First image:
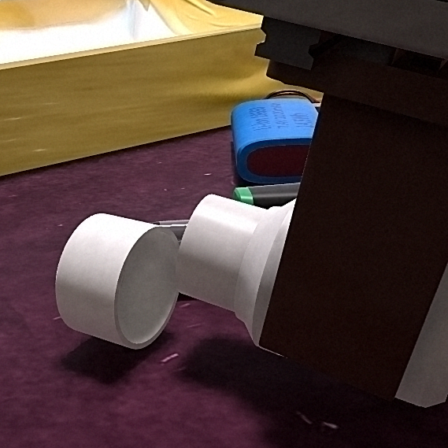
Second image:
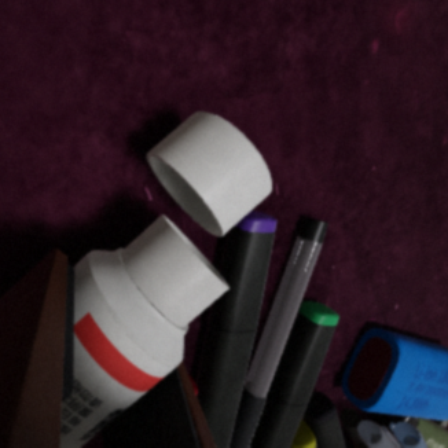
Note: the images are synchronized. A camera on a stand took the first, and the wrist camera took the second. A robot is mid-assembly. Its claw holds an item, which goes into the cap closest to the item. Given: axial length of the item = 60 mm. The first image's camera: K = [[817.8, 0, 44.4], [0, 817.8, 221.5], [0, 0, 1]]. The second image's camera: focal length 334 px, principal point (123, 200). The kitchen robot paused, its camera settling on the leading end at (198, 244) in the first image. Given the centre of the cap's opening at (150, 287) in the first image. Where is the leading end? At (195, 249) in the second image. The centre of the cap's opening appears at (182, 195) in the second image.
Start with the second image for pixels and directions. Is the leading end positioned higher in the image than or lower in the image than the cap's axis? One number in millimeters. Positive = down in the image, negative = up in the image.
12.9
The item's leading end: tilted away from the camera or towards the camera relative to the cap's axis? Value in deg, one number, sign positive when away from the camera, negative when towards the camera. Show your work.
Leading end at (195, 249)
30 mm back along its center line: (111, 323)
If it were straight, that would be at (107, 327)
The difference has a component of 4.6 px away from the camera
At about 0.88 px/mm, that's 4.6 / 0.88 = 5.2 mm
Its back end leans asin(5.2 / 30) = 10° that way, so its leading end points towards the camera
=> -10
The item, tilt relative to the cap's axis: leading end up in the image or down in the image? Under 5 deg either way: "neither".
neither
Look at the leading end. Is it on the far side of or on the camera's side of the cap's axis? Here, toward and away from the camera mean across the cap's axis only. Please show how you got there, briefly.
The second image: leading end at (195, 249), cap at (182, 195)
The first image: leading end at (198, 244), cap at (150, 287)
Let g be the gap along the axis, d the offset away from the second image's camera, and s the offset downward in the second image
s ≈ 12.9 mm
In the second image it looks 6.9 mm out along the axis: 0.98 g + 0.2 d - 0.01 s = 6.9
In the first image it looks -13.1 mm across the axis (down is positive): 0.46 d - 0.89 s = -13.1
Solving: g = 7.9 mm, d = -3.5 mm
=> camera's side
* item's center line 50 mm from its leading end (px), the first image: (418, 313)
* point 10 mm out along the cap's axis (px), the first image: (186, 297)
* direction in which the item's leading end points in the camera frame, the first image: [-0.83, -0.28, 0.48]
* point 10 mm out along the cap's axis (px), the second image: (155, 218)
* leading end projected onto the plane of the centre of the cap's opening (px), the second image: (217, 229)
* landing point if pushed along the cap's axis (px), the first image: (169, 237)
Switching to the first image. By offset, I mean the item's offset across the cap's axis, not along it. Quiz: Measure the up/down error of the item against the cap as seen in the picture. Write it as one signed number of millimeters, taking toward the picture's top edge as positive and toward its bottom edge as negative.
+12.9 mm
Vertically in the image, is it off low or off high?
High
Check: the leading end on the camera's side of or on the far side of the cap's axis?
far side
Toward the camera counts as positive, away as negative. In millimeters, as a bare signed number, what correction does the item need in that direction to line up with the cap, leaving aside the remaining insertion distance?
3.4
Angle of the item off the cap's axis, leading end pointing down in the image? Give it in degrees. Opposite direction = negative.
-4
